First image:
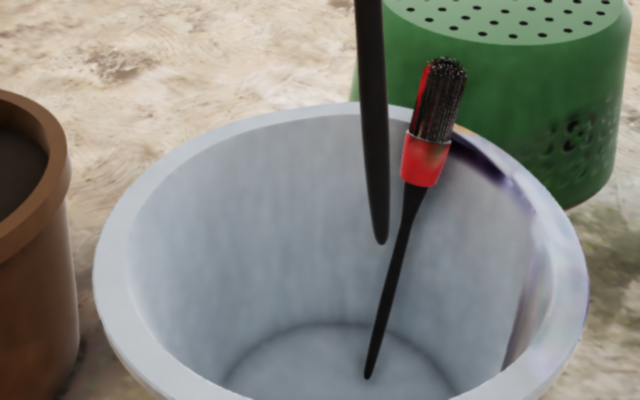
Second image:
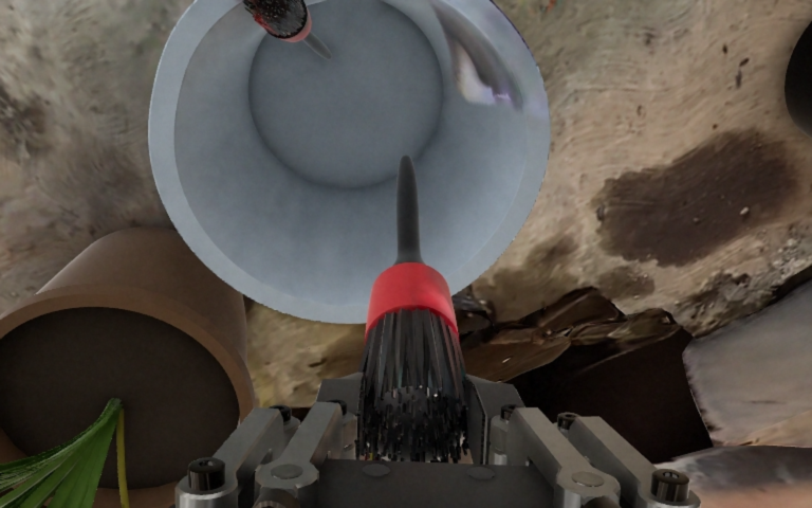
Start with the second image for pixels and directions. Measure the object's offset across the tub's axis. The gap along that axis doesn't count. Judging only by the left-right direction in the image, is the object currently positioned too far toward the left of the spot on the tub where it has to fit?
No

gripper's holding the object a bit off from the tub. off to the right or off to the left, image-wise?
to the right

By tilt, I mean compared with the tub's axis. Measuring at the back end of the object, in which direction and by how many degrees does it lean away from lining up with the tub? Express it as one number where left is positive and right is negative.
+6°

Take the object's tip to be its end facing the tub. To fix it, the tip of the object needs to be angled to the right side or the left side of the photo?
It needs to be angled to the left side.

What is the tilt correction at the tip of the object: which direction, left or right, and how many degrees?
Left, 6°
